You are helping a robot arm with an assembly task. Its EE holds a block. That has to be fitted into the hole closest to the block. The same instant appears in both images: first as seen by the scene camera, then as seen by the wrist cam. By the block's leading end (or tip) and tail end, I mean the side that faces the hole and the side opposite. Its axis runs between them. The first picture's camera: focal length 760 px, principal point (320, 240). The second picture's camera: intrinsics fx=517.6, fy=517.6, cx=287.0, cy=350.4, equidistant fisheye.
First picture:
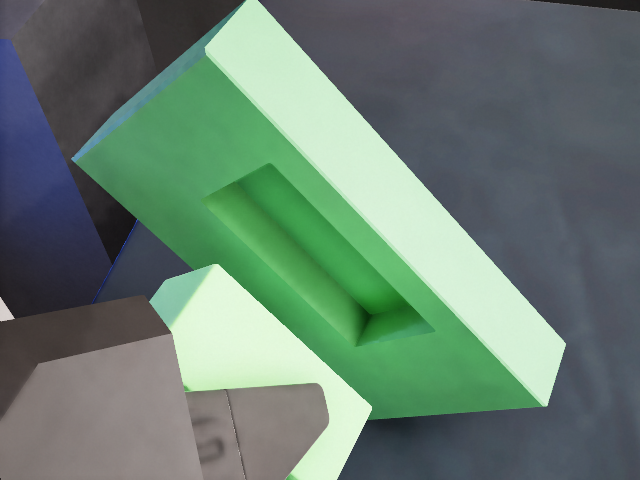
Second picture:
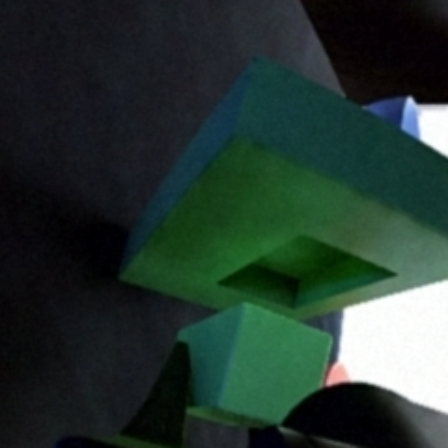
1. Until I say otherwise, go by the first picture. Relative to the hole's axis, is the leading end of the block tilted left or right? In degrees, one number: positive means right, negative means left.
1
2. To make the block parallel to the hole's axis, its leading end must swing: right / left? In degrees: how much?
Left, 1 degree
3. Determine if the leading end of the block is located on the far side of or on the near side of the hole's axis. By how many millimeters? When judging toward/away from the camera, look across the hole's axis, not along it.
Far side, 13 mm
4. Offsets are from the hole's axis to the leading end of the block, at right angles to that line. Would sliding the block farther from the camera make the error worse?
Yes
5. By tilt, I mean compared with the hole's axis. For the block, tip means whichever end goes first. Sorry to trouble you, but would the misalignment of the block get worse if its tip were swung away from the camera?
No
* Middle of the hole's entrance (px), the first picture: (317, 265)
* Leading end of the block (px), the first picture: (269, 342)
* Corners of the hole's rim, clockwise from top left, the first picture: (199, 200), (270, 161), (436, 331), (354, 347)
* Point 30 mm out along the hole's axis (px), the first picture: (266, 353)
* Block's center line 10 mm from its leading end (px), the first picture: (250, 373)
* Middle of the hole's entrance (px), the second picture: (296, 279)
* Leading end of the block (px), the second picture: (246, 331)
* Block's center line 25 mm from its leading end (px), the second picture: (226, 407)
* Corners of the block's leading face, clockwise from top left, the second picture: (178, 329), (244, 300), (334, 335), (247, 353)
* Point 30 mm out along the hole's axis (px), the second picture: (280, 366)
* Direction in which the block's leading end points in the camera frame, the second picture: [0.23, -0.95, 0.22]
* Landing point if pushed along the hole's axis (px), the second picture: (259, 271)
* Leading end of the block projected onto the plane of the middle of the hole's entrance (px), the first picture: (303, 284)
